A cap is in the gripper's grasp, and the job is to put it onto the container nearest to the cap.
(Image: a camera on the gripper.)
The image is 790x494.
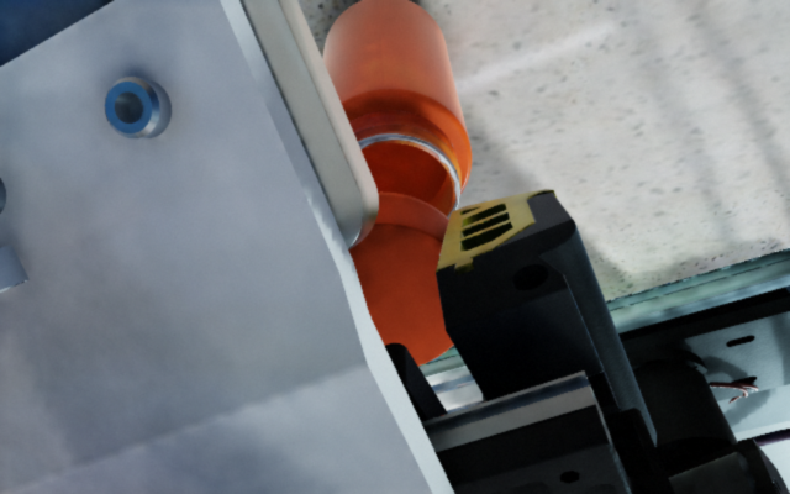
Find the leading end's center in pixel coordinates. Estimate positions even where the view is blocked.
(383, 267)

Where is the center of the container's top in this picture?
(391, 197)

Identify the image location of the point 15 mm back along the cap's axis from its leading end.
(382, 296)

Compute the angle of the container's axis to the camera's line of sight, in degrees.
35°

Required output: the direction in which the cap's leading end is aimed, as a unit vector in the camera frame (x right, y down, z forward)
[0.00, -0.52, 0.85]

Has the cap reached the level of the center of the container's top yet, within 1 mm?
no

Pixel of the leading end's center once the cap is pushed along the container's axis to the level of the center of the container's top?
(382, 240)

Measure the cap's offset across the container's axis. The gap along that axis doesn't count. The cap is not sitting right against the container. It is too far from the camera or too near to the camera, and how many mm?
Too far from the camera, by 16 mm.

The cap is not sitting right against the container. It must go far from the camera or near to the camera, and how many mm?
Near to the camera, by 16 mm.

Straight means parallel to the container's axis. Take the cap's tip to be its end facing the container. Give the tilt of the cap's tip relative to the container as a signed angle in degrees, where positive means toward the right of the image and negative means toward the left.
+2°

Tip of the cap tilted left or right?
Right

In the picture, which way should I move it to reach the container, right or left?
right

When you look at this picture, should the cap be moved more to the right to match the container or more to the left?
right

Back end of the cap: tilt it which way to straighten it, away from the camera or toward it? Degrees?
Away from the camera, 8°

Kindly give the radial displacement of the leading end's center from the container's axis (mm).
16 mm

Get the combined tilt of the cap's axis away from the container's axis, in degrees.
8°
